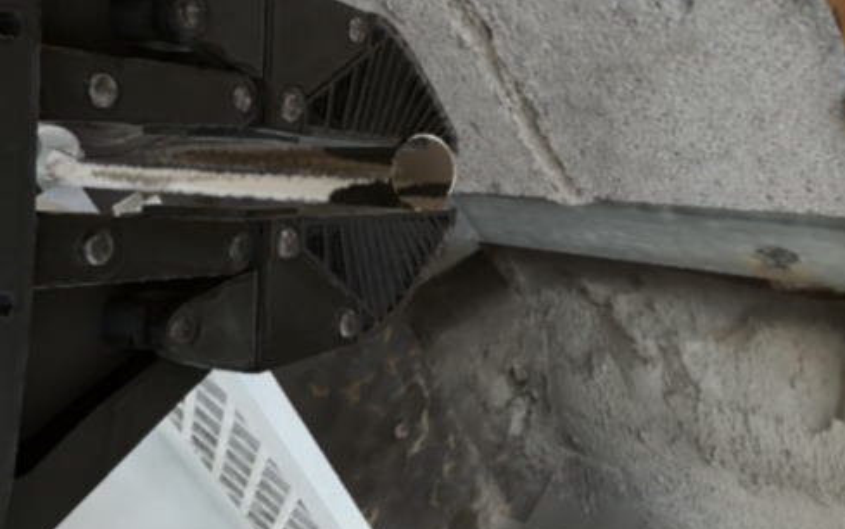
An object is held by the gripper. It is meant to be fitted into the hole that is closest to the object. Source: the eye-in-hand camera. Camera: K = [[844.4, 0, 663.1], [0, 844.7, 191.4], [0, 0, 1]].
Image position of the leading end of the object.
[70, 165]
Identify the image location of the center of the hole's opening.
[51, 152]
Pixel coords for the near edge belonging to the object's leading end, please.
[46, 160]
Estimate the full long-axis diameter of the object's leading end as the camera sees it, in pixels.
48
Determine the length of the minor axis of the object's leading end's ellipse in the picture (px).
41
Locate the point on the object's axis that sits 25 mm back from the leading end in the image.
[92, 165]
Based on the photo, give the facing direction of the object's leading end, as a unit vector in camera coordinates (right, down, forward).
[-0.76, -0.03, 0.65]
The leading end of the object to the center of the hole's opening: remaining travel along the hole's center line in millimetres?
3.1 mm
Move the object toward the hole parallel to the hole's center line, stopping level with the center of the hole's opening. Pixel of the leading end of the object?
[66, 164]
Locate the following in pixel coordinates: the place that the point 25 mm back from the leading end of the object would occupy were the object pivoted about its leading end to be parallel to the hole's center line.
[103, 171]
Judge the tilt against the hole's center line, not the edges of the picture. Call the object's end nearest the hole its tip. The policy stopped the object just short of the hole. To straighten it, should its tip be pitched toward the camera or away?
Its tip should be pitched toward the camera.
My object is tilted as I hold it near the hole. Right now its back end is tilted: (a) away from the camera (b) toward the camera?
b
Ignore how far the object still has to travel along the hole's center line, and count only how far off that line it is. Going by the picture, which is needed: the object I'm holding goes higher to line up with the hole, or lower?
higher
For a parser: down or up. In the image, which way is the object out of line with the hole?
down
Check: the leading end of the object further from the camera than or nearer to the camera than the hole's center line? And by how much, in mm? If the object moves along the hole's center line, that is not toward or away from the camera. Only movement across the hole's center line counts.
6.1 mm further
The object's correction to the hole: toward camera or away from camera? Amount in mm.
Toward camera, 6.1 mm.
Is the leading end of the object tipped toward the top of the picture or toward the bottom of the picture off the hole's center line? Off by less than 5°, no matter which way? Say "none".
none
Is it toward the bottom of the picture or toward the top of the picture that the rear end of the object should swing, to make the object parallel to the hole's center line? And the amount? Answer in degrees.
3.1° down
